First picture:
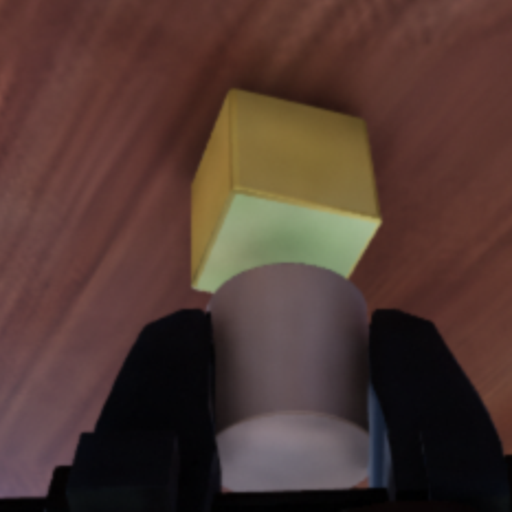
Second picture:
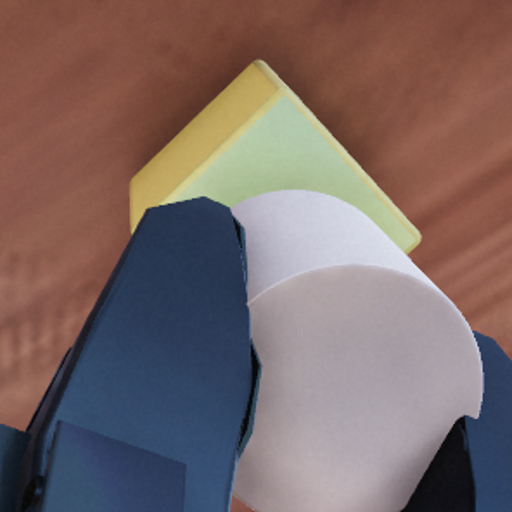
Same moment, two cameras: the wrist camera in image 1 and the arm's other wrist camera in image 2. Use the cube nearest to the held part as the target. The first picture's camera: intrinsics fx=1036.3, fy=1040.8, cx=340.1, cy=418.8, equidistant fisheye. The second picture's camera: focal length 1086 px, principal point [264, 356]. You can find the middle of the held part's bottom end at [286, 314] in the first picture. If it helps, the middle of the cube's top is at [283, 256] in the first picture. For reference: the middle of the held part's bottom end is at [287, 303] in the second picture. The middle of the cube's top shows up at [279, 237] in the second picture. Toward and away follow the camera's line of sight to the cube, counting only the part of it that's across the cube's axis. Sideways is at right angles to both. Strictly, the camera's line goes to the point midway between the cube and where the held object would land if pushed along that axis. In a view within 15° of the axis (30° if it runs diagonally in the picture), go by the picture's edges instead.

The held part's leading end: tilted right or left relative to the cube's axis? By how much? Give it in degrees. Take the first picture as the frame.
Right, 2.0°
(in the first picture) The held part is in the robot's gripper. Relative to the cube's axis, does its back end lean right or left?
Left
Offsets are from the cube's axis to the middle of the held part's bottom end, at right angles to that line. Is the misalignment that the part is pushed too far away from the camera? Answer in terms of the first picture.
No
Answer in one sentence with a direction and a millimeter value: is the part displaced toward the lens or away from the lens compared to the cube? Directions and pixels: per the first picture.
It is displaced 3.7 mm toward the lens.
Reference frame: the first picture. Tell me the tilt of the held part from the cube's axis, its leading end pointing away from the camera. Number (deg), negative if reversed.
-1.1
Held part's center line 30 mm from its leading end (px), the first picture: [291, 460]
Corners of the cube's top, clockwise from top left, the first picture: [231, 187], [385, 220], [328, 315], [188, 291]
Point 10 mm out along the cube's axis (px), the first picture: [286, 295]
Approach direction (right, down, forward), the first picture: [-0.09, -0.83, 0.55]
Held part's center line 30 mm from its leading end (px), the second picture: [343, 403]
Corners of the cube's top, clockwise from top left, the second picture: [125, 234], [285, 81], [428, 240], [273, 377]
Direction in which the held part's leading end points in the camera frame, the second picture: [-0.16, -0.37, 0.91]
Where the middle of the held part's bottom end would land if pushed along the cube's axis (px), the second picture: [269, 262]
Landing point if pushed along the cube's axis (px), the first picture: [281, 243]
